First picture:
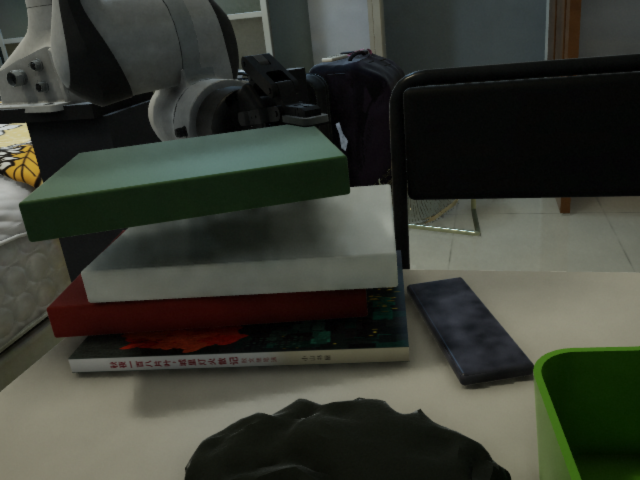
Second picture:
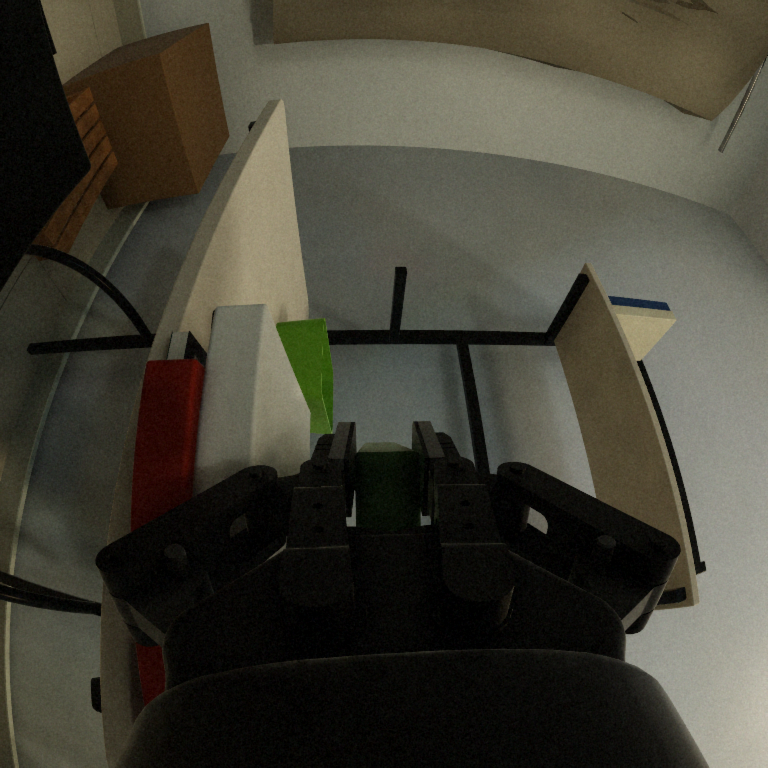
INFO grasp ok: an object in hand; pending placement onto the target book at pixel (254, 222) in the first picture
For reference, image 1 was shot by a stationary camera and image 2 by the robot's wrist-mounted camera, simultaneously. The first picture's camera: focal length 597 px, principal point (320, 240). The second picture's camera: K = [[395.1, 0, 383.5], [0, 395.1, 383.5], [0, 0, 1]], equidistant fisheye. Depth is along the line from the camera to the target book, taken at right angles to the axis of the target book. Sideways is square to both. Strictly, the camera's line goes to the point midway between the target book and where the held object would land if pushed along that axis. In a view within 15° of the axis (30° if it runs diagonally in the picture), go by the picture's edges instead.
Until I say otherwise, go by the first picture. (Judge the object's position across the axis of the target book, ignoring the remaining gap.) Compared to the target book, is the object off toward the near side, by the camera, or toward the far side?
Toward the near side, 15.2 mm.

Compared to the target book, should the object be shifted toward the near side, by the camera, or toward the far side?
Toward the far side, 15.2 mm.

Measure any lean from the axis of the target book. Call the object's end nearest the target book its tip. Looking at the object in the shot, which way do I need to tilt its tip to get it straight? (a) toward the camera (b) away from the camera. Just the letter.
b

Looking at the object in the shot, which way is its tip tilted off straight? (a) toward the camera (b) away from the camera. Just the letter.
a

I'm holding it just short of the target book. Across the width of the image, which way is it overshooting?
To the left.

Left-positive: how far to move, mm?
-33.9 mm

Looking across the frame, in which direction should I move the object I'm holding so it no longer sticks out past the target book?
To the right.
